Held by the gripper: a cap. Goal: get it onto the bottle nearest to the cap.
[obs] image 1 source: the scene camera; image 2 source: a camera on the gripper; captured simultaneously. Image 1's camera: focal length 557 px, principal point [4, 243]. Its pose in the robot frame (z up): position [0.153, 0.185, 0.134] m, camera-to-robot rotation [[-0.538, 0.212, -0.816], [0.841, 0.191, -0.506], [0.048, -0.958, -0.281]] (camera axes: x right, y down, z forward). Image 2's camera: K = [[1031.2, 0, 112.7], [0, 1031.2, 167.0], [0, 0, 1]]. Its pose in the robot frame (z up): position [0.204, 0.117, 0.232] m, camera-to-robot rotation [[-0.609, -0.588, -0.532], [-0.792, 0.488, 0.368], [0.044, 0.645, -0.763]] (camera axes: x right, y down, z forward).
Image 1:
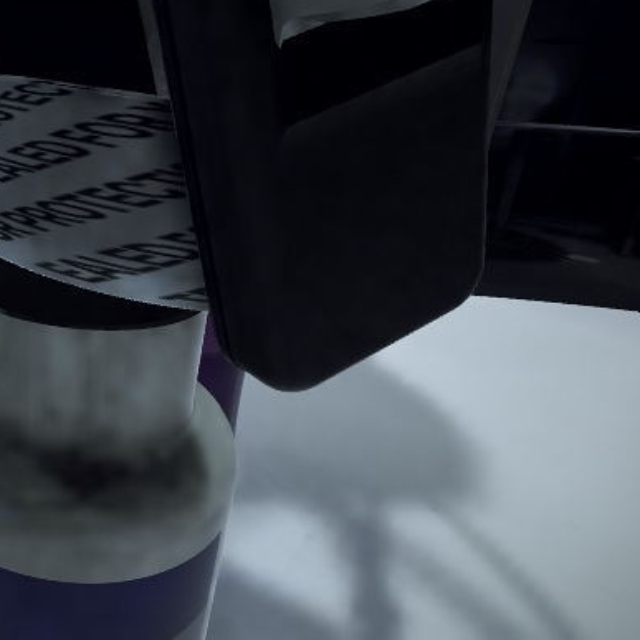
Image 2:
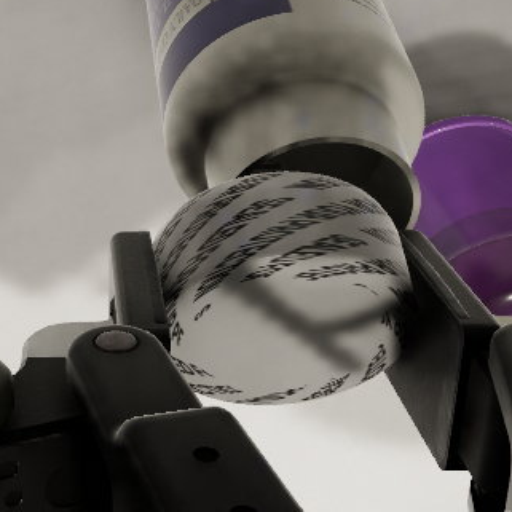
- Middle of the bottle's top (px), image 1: [74, 274]
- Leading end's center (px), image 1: [127, 246]
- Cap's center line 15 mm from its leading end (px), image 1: [156, 112]
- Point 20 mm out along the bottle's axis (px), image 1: [88, 118]
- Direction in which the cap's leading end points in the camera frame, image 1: [-0.15, 0.95, 0.26]
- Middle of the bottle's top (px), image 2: [317, 216]
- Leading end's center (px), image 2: [270, 253]
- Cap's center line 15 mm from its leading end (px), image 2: [283, 331]
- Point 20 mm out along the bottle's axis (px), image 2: [344, 307]
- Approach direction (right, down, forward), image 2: [-0.04, -0.65, 0.76]
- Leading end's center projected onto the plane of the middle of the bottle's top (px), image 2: [263, 225]
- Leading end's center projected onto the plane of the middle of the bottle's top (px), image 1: [120, 298]

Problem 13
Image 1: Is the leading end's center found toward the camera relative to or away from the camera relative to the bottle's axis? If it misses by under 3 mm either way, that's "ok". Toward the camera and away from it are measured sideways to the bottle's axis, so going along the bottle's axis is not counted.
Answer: Toward

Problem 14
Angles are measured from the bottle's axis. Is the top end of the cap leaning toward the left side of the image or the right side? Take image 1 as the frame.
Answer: Right side

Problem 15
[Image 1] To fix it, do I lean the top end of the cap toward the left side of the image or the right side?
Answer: Left side

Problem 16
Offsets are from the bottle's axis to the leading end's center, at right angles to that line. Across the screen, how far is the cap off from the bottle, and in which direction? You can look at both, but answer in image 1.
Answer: 6 mm to the right

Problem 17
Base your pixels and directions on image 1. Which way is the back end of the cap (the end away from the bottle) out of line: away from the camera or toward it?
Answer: Away from the camera
